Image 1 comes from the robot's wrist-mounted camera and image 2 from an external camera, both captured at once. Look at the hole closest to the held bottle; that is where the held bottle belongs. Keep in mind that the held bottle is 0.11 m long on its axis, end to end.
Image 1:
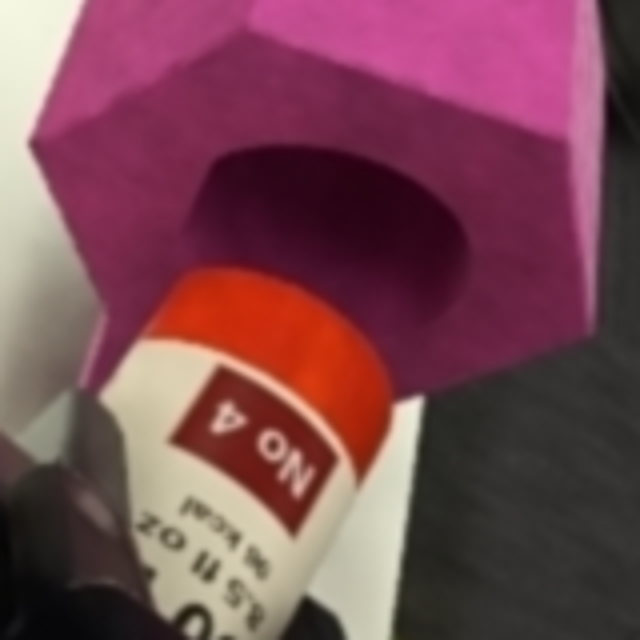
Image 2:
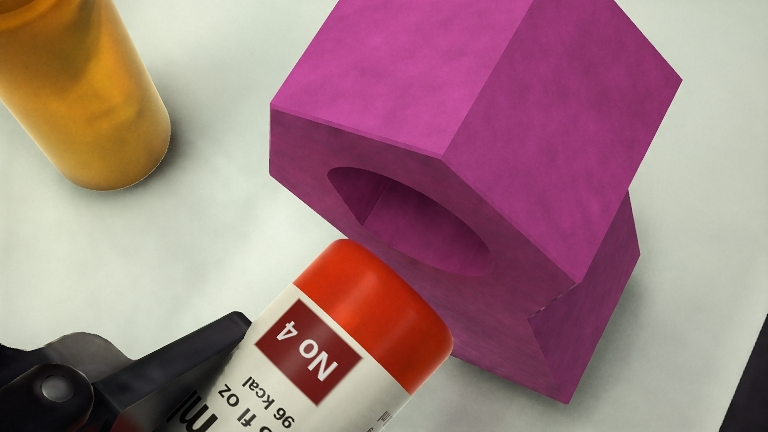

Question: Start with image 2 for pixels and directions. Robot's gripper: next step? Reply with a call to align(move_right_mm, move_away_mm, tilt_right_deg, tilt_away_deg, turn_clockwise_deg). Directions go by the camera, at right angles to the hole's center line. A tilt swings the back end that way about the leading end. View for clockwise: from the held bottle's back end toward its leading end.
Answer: align(-5.1, -8.6, 13, -9, 0)
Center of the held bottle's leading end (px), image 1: (278, 353)
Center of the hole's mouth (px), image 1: (316, 249)
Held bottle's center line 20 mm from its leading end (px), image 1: (204, 474)
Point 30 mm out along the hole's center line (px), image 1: (273, 460)
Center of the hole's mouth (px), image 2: (407, 223)
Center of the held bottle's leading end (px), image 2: (401, 286)
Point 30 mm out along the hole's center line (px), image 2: (330, 355)
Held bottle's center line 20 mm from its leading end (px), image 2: (332, 359)
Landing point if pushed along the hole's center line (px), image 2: (423, 248)
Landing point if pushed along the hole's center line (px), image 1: (291, 293)
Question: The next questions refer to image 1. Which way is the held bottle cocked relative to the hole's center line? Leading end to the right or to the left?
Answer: Right
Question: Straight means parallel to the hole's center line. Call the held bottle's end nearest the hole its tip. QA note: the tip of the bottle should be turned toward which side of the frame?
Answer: Left
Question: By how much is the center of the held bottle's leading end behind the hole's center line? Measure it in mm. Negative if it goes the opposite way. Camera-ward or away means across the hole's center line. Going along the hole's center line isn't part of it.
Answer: 10
